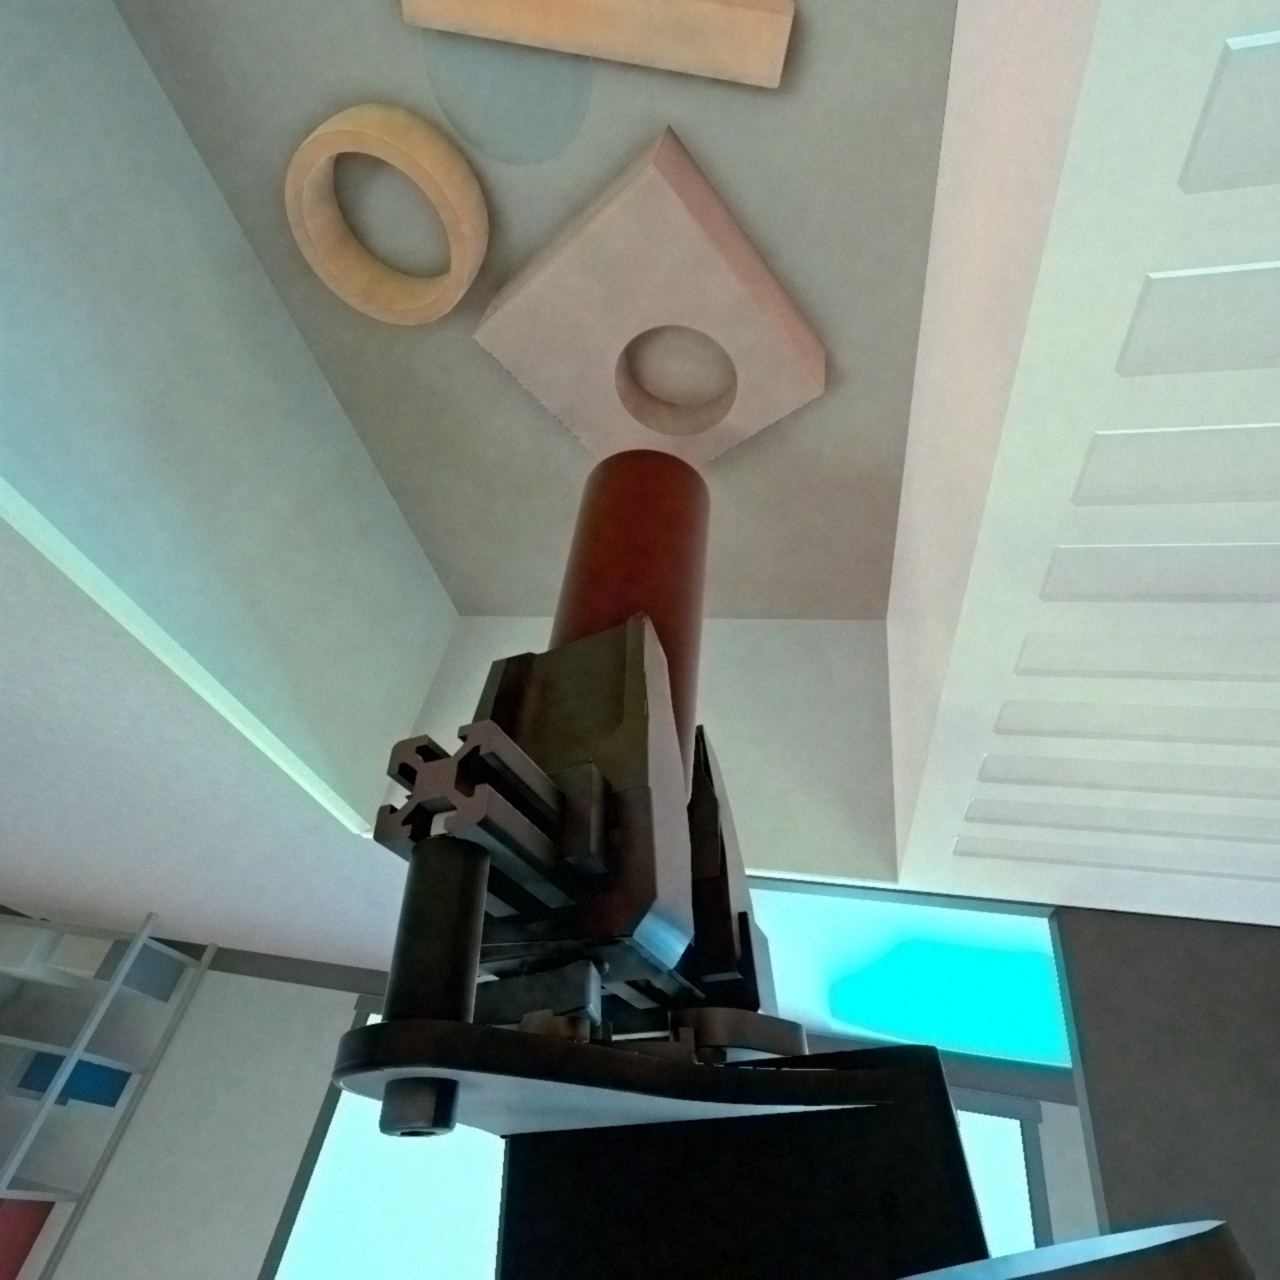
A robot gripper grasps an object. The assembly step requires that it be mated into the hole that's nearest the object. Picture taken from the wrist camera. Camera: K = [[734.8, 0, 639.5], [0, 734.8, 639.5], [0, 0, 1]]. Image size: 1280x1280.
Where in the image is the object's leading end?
x=647, y=499

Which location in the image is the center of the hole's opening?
x=675, y=384

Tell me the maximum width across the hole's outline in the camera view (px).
124 px

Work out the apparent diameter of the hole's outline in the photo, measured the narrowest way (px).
109 px

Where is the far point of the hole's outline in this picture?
x=663, y=433

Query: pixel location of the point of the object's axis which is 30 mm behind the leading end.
x=631, y=608

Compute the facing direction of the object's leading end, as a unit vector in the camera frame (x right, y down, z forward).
[0.11, -0.80, 0.59]

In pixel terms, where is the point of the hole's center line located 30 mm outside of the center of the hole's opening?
x=654, y=466

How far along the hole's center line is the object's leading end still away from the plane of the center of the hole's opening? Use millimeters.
32.3 mm

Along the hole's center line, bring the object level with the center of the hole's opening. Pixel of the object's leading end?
x=669, y=409

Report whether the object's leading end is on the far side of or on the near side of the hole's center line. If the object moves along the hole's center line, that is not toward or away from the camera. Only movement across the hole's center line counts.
far side

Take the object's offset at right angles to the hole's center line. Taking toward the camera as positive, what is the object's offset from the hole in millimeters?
-7.0 mm

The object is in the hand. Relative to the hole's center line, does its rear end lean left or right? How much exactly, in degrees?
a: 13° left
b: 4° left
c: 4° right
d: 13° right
c

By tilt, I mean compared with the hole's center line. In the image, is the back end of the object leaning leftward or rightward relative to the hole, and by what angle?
Rightward, 4°
